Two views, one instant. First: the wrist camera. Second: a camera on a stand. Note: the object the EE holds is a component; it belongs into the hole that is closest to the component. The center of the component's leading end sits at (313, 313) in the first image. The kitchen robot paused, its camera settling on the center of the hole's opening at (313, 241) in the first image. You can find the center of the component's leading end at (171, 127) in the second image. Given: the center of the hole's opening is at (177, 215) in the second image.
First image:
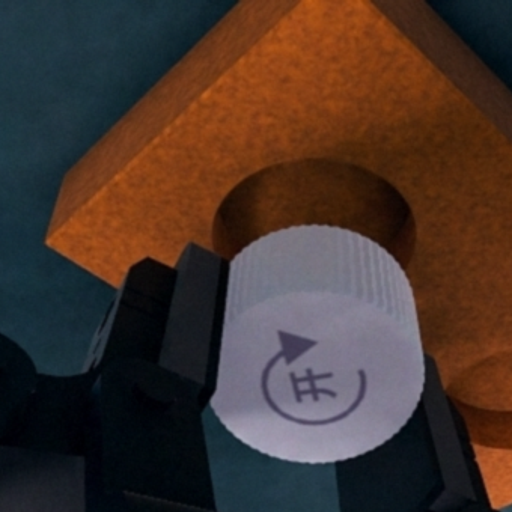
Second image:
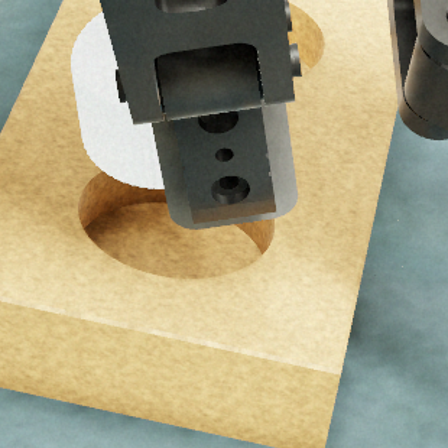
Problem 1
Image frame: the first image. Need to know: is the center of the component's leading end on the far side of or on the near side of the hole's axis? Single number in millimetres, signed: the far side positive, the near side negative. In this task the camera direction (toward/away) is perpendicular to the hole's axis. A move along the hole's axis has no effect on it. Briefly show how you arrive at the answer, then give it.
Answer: The first image: leading end at (313, 313), hole at (313, 241)
The second image: leading end at (171, 127), hole at (177, 215)
Let g be the gap along the axis, d the offset away from the first image's camera, and s the offset to the right in the first image
s ≈ 0.0 mm
In the first image it looks 11.3 mm out along the axis: 0.67 g + 0.74 d = 11.3
In the second image it looks -3.1 mm across the axis (right is positive): 0.78 d - 0.63 s = -3.1
Solving: g = 21.3 mm, d = -4.0 mm
So: -4.0

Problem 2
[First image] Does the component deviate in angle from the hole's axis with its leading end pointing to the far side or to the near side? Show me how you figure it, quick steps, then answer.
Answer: If it were straight, the component would be seen about 47° from end-on
It's seen about 33° from end-on
Its rear end leans 47 - 33 = 14° to the near side, so its leading end points to the far side
So: far side

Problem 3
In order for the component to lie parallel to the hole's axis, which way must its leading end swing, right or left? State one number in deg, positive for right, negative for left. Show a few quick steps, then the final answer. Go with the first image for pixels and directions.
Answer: Leading end at (313, 313)
10 mm back along its center line: (313, 349)
If it were straight, that would be at (313, 362)
The difference has a component of 0.3 px right
At about 6.69 px/mm, that's 0.3 / 6.69 = 0.0 mm
Its rear end leans asin(0.0 / 10) = 0° that way
So: 0

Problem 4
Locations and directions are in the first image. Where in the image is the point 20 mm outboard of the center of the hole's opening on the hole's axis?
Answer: (313, 324)

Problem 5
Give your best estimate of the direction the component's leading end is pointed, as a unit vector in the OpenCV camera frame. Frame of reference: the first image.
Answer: [0.02, -0.55, 0.83]

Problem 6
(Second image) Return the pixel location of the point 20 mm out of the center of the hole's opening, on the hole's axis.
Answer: (189, 127)

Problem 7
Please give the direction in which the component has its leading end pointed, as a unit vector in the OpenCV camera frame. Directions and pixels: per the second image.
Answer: [0.05, 0.68, 0.73]

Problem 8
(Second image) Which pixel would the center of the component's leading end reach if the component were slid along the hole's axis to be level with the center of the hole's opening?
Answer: (158, 221)

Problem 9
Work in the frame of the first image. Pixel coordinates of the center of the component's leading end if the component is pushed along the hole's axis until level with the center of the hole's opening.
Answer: (313, 224)
